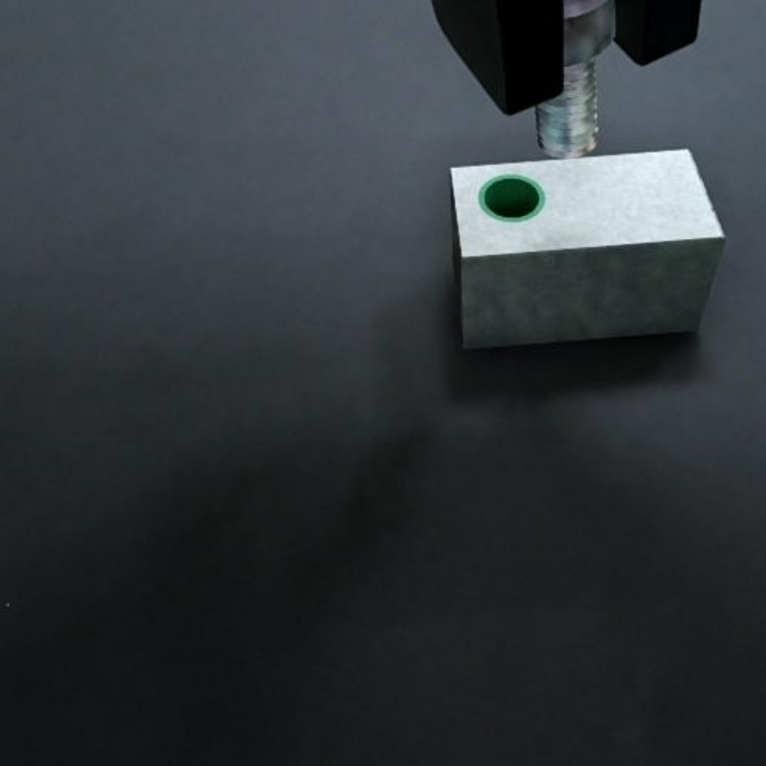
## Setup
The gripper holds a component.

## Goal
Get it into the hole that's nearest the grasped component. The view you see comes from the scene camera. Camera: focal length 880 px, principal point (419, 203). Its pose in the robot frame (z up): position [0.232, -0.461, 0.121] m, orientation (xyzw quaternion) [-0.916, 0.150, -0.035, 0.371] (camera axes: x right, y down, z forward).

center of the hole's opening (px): (511, 197)
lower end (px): (567, 138)
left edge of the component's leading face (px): (537, 139)
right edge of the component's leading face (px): (597, 137)
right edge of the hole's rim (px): (539, 199)
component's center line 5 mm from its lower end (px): (565, 109)
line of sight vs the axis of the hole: 44.0°
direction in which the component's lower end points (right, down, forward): [0.16, 0.70, 0.70]
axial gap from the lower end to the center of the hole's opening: 18.1 mm
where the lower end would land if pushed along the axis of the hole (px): (558, 229)
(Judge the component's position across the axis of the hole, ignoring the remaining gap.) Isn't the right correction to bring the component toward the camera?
No
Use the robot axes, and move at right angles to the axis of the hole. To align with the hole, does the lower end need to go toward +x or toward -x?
-x
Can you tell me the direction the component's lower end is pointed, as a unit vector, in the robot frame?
[0.10, -0.06, -0.99]
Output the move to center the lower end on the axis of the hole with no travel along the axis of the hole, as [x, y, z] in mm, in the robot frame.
[-4.1, 8.4, 0.0]
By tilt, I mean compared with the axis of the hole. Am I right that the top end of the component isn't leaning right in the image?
Yes
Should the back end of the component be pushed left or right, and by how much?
Right, 6.8°
